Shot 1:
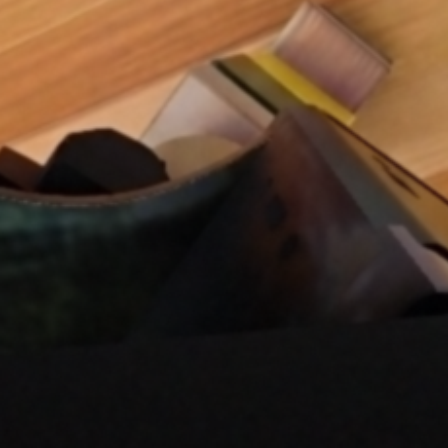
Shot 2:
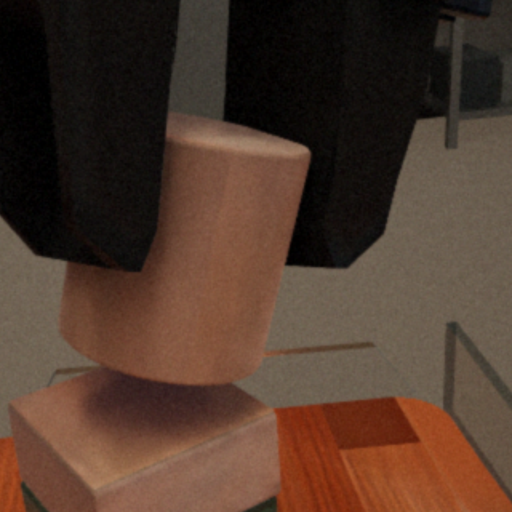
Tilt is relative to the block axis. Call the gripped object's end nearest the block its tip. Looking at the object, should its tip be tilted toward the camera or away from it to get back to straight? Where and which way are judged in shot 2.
away

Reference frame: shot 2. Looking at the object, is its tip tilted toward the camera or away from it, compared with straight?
toward

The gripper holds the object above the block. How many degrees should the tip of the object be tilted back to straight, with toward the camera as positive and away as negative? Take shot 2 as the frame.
-4°

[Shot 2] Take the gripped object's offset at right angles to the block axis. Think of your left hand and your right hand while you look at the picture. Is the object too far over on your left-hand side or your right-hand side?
It's too far over on the right-hand side.

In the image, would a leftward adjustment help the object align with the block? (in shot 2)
Yes

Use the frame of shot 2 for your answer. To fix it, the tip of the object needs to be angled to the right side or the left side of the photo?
It needs to be angled to the right side.

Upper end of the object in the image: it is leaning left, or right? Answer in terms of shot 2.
right

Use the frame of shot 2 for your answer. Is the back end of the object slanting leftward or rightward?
It slants rightward.
